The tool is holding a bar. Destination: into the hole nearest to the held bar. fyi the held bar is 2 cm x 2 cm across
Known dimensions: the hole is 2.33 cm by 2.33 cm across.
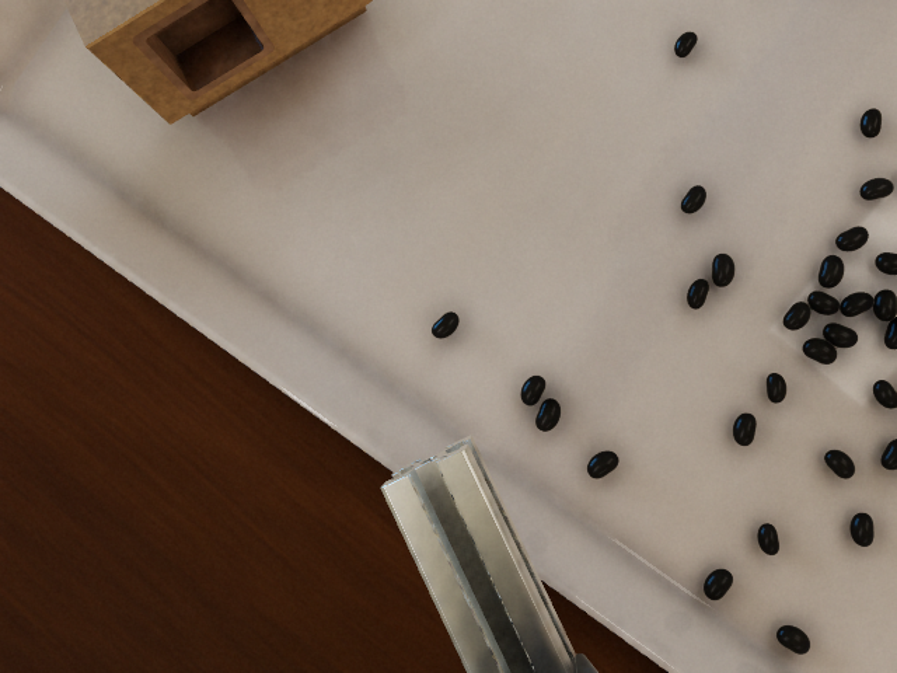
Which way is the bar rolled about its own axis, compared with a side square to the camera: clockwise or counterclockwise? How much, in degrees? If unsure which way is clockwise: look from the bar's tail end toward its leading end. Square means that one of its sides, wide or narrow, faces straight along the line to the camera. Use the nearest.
11° counterclockwise
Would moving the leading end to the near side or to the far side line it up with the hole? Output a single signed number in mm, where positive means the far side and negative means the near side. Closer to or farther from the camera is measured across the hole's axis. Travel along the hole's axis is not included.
-7.7
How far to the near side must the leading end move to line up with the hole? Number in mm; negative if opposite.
7.7
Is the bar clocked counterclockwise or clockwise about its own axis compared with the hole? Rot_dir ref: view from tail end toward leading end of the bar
Counterclockwise
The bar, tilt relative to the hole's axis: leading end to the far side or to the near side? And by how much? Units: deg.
15° to the near side
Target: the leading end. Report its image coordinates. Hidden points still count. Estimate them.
(428, 459)
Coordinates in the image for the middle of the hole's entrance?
(208, 44)
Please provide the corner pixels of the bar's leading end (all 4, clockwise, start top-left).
(395, 469), (472, 434), (465, 448), (379, 488)
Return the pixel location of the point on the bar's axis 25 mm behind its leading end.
(477, 563)
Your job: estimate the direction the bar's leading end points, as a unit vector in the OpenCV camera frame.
[-0.43, -0.90, 0.03]
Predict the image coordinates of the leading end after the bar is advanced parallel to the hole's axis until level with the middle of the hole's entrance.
(219, 64)
